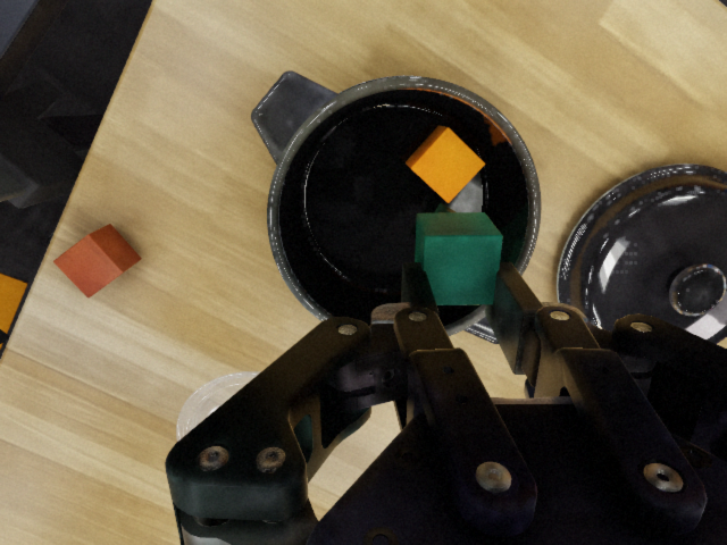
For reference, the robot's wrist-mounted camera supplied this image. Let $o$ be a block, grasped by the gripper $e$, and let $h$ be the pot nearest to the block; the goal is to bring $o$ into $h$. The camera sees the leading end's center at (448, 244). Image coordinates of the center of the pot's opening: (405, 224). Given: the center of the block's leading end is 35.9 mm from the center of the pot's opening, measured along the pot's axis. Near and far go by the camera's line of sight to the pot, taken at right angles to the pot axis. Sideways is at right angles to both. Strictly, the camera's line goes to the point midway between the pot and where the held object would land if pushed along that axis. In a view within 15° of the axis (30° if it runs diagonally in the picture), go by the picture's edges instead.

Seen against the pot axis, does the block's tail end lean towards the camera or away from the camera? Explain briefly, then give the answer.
If it were straight, the block would be seen about 19° from end-on
It's seen about 23° from end-on
Its tail end leans 23 - 19 = 4° away from the camera, so its leading end points towards the camera
=> away
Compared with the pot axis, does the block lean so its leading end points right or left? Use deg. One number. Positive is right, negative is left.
+4
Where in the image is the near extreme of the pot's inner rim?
(335, 109)
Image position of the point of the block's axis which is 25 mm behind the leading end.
(460, 271)
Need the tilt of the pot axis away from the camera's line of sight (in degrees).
15°
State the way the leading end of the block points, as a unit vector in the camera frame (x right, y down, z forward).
[0.00, -0.41, 0.91]
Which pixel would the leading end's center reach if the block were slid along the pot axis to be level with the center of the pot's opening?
(433, 223)
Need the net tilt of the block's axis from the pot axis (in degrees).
6°
